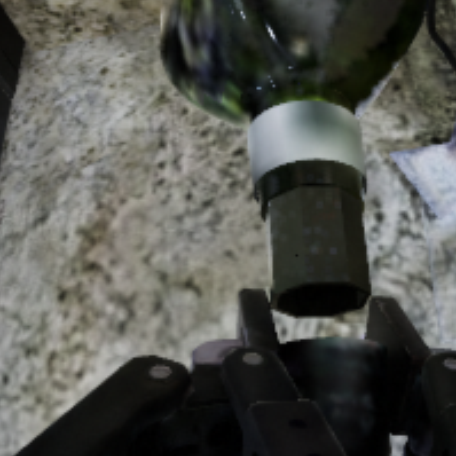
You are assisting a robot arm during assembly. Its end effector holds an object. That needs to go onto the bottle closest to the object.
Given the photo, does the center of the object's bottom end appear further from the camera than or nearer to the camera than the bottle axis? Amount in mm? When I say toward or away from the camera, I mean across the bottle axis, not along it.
further, 7.6 mm
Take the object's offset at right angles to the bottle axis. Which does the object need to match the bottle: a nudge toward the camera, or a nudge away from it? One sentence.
It needs a nudge toward the camera.
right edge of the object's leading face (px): (387, 351)
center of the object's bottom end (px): (326, 353)
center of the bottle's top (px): (320, 301)
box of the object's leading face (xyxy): [265, 336, 387, 367]
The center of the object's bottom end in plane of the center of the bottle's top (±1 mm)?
no
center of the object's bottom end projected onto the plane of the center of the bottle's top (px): (323, 311)
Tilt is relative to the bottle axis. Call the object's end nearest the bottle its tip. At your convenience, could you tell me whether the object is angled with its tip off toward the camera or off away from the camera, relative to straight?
Toward
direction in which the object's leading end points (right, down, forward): [0.02, -0.95, 0.30]
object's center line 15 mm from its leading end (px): (327, 412)
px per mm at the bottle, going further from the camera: 1.5
